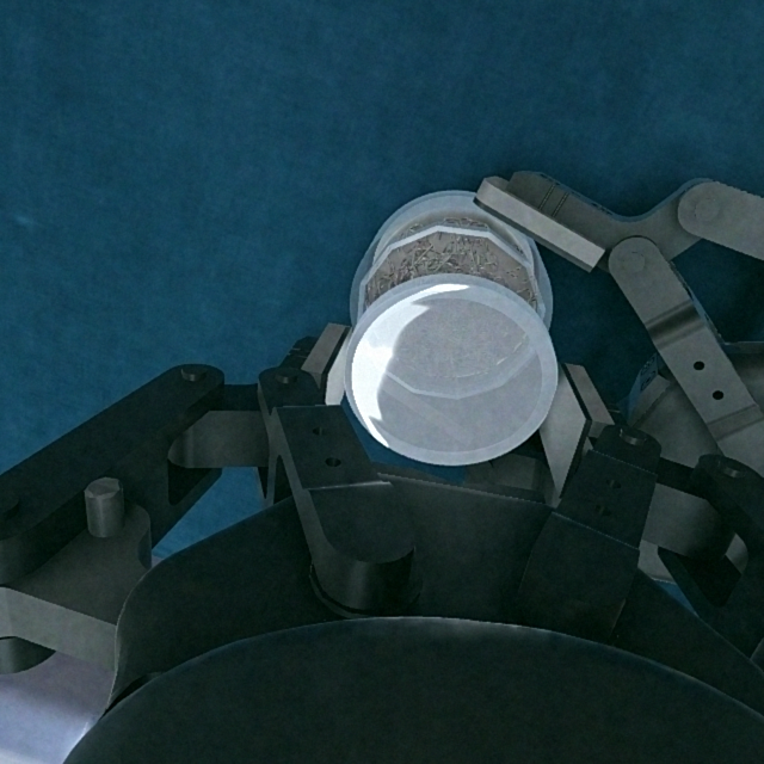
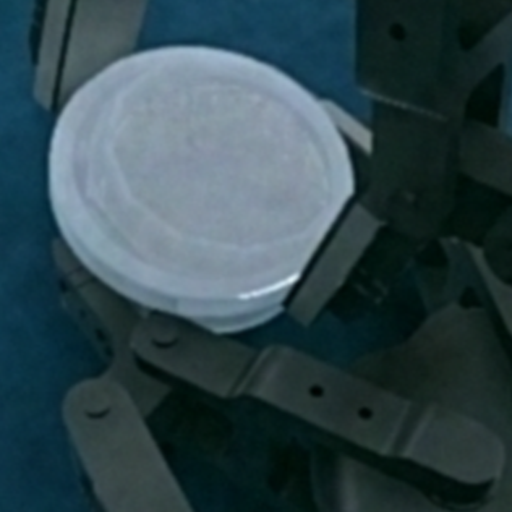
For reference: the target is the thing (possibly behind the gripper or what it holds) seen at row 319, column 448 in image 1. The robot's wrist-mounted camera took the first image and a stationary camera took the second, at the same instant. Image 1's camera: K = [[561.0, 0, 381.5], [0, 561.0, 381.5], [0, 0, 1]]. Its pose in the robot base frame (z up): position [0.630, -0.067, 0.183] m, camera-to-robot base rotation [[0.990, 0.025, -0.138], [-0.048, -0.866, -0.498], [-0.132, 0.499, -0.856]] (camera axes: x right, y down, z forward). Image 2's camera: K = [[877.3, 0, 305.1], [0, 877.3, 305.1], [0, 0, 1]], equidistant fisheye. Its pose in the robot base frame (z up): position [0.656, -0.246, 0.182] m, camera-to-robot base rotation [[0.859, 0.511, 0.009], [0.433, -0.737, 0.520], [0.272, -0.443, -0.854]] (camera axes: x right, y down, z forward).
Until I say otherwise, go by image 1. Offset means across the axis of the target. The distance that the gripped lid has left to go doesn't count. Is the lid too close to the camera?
No.

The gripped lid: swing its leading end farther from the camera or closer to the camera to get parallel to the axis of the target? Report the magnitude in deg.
Farther, 1°
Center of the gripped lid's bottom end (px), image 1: [448, 371]
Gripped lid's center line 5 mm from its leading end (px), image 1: [447, 379]
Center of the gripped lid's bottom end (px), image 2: [199, 180]
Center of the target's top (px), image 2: [229, 145]
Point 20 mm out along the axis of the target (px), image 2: [250, 85]
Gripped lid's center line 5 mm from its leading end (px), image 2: [203, 166]
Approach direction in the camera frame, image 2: [-0.27, 0.44, 0.85]
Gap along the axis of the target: 4 mm
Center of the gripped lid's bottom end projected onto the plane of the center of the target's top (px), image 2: [196, 191]
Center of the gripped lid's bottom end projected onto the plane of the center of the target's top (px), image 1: [448, 364]

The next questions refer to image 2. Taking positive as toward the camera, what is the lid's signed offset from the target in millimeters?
+14 mm

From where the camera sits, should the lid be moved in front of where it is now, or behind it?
behind

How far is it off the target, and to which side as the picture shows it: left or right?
4 mm to the left

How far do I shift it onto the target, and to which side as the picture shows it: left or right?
4 mm to the right
